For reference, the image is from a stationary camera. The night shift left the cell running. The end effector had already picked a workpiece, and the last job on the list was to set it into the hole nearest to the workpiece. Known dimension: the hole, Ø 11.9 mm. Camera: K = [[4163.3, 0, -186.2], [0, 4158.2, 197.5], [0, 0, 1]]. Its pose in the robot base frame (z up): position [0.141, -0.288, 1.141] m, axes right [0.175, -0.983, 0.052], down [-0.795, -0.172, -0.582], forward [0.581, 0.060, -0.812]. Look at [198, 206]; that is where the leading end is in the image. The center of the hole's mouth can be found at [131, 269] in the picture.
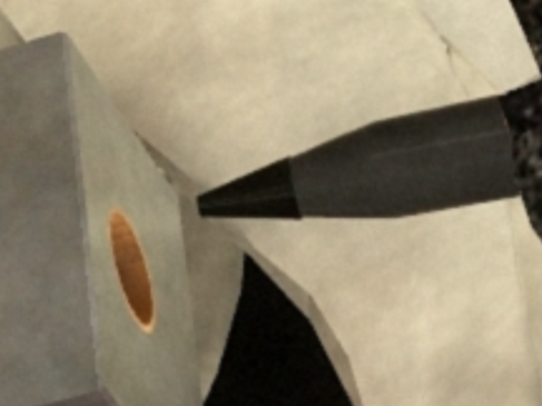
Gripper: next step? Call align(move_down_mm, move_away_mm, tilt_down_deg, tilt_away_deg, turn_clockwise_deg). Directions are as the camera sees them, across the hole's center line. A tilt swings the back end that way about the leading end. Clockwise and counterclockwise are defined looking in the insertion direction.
align(4.3, 5.2, -5, -7, 0)
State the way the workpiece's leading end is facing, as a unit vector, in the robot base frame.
[-0.21, 0.92, -0.32]
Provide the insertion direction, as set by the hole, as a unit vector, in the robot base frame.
[-0.19, 0.87, -0.45]
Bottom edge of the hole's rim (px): [147, 325]
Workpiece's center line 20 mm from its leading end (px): [395, 167]
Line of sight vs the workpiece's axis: 83.6°
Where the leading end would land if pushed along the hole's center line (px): [108, 232]
